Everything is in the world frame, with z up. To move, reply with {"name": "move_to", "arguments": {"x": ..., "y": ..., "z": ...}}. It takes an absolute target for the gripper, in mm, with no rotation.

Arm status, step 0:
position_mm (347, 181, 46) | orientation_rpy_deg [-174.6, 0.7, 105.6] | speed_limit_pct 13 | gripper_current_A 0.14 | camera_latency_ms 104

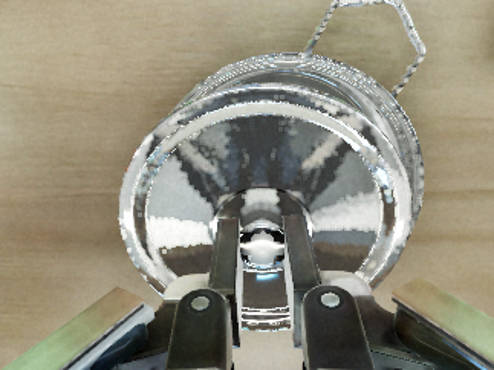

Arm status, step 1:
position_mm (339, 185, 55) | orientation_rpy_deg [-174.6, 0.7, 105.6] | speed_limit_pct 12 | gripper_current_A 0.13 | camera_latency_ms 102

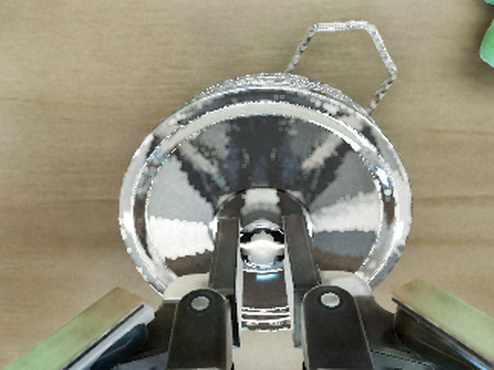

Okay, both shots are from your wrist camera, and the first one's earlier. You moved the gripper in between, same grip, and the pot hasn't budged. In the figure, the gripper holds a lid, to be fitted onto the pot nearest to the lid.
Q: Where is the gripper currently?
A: (339, 185, 55)
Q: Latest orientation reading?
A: [-174.6, 0.7, 105.6]
